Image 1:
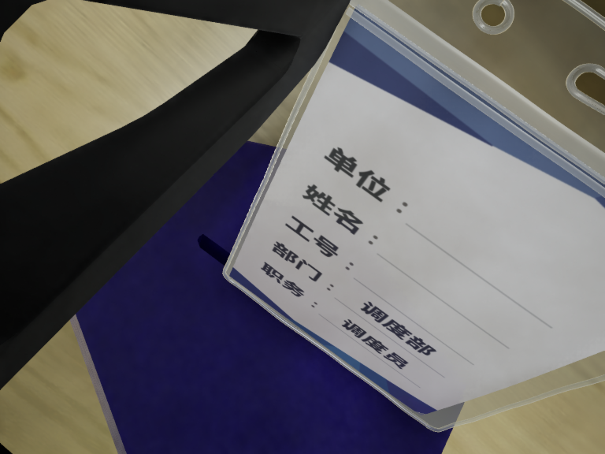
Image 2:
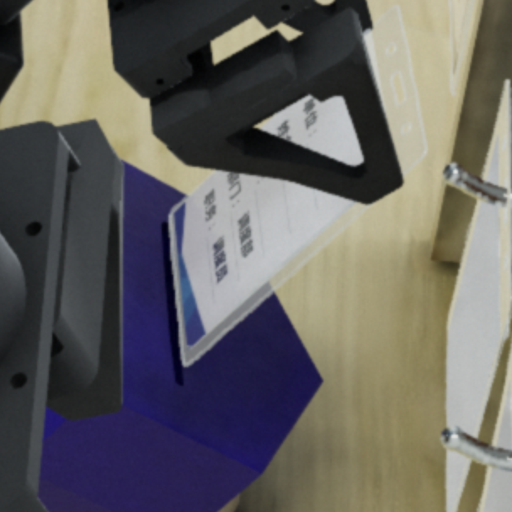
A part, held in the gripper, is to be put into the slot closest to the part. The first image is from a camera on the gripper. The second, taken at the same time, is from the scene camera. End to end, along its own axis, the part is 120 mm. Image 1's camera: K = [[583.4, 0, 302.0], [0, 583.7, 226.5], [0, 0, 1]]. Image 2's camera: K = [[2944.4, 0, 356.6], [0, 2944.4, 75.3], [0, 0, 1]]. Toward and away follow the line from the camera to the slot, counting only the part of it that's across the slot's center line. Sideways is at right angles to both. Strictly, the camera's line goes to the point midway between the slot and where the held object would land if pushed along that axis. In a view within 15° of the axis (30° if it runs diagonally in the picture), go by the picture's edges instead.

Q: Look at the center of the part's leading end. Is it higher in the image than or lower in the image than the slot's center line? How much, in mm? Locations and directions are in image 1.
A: lower, 16.3 mm
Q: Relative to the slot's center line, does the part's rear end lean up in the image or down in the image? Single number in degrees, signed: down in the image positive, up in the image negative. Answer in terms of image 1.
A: -1
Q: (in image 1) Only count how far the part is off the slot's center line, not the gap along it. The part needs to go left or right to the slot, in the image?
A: Left
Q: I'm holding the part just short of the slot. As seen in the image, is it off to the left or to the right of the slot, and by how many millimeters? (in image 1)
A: To the right, 4.5 mm
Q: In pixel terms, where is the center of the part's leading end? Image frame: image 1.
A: [326, 353]
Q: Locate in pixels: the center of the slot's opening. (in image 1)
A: [297, 311]
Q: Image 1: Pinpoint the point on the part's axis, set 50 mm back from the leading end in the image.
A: [402, 291]
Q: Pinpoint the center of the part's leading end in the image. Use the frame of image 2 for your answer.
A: [174, 289]
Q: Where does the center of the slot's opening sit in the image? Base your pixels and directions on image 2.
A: [171, 300]
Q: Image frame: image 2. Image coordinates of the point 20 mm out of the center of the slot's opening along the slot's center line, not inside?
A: [208, 267]
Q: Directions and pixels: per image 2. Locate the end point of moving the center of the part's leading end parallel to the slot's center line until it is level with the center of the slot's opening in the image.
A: [148, 313]
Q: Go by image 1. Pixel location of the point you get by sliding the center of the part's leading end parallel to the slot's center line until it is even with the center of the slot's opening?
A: [311, 364]
